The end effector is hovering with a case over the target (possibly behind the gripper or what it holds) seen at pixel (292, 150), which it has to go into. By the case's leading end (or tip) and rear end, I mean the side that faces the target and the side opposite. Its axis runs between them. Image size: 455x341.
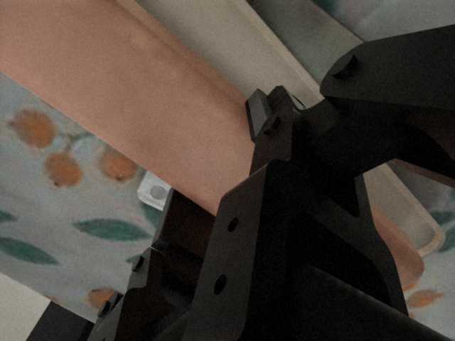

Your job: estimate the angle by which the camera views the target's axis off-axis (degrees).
28.2°
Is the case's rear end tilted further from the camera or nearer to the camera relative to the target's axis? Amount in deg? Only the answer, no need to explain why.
nearer, 1.2°
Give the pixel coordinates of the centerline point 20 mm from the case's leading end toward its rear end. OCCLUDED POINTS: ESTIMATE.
(233, 178)
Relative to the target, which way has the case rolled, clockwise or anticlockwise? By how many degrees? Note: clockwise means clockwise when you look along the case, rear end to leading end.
anticlockwise, 4.6°
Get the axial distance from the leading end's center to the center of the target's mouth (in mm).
4 mm
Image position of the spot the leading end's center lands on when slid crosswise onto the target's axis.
(294, 155)
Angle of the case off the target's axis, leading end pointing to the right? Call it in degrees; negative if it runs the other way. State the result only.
1.4
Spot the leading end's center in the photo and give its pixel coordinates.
(234, 154)
